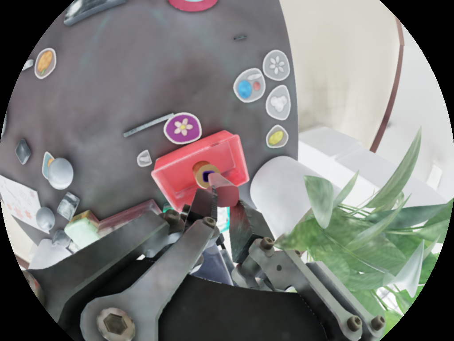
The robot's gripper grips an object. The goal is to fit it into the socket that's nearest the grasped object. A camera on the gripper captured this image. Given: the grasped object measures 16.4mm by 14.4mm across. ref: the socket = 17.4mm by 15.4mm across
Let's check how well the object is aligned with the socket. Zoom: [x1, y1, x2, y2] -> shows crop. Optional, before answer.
[150, 130, 250, 230]
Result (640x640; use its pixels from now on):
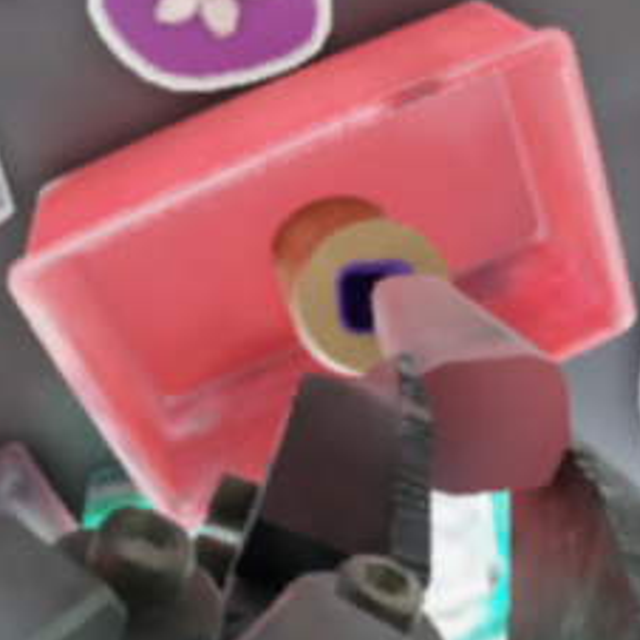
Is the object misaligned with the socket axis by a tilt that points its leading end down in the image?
no
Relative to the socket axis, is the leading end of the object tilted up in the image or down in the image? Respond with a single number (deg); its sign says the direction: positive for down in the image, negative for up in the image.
-9.5
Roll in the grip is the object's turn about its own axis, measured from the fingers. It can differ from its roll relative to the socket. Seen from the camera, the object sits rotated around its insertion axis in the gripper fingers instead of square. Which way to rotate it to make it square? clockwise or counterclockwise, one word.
clockwise
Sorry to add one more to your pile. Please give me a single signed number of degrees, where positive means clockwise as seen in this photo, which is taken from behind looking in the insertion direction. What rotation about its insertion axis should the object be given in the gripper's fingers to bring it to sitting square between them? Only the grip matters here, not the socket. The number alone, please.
28.1
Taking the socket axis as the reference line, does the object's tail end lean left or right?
left
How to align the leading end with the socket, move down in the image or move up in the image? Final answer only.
up
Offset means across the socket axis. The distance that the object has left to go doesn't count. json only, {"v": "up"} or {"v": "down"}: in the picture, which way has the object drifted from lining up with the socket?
{"v": "down"}
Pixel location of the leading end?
(409, 307)
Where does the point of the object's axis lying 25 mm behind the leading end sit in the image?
(418, 320)
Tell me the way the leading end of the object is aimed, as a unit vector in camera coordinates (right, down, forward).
[-0.15, -0.05, 0.99]
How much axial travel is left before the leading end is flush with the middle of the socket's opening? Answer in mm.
Unclear from nearly end-on: about 2 to 27 mm. A side view would help.
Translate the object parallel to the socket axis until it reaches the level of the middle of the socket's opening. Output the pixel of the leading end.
(393, 312)
